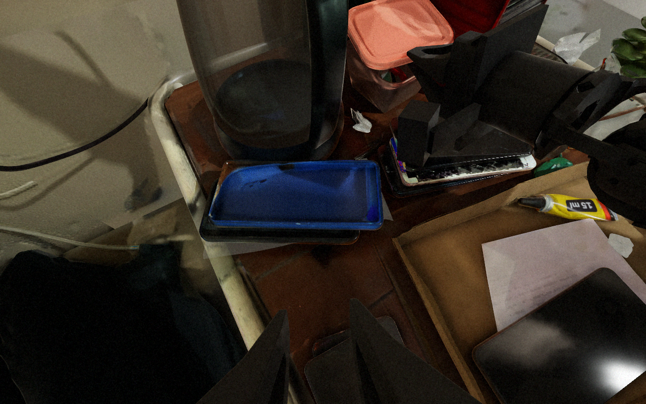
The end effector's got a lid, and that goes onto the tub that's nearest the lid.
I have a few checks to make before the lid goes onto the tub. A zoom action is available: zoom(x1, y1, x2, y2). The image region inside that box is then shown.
zoom(270, 0, 480, 210)
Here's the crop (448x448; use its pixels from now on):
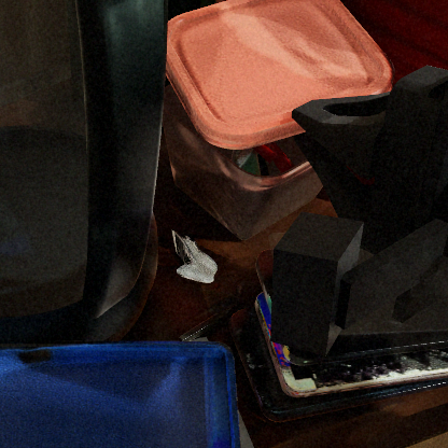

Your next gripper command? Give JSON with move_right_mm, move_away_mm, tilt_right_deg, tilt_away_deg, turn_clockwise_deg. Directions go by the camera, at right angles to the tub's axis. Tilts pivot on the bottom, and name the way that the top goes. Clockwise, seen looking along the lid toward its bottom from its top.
{"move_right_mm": 1.5, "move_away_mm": 8.1, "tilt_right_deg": 5, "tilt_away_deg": 4, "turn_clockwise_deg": -21}

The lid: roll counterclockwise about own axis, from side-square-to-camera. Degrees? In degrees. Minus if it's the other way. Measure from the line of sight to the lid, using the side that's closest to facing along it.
27.7

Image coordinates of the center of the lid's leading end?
(268, 67)

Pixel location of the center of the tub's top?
(262, 106)

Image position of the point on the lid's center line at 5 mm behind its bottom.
(269, 58)

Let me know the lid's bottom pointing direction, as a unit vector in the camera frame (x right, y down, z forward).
[0.11, 0.43, 0.90]

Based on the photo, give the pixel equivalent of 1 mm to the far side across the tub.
1.0

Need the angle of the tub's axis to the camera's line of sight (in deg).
57.6°

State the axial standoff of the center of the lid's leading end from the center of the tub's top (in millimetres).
27 mm

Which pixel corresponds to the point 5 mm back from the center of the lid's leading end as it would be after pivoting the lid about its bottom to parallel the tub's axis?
(270, 57)

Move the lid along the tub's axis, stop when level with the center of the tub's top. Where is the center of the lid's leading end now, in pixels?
(258, 114)

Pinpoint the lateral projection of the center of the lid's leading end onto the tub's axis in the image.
(273, 59)
